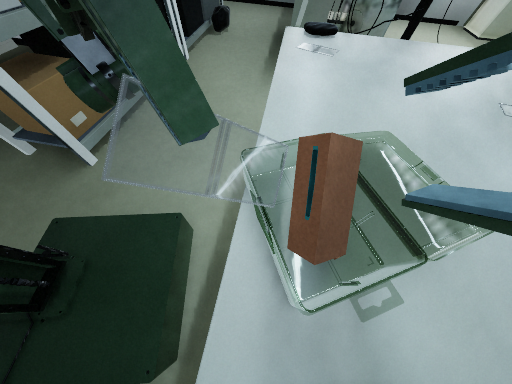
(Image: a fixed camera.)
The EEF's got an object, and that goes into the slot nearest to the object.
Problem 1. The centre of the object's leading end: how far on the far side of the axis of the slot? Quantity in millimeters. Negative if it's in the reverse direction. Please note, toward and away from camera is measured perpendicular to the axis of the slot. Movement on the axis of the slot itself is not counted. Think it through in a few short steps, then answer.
Leading end at (281, 177), slot at (311, 184)
Gap along the axis ≈ 19.0 mm
Pushed straight in, it lands at (298, 178)
Its miss has a component of 13.6 px farther from the camera
Scale that way ≈ 0.94 px/mm
Offset = 13.6 / 0.94 = 14.5 mm
So: 14.5
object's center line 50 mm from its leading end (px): (224, 160)
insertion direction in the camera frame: [0.84, 0.00, 0.54]
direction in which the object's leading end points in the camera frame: [0.81, 0.17, 0.56]
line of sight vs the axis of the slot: 39°
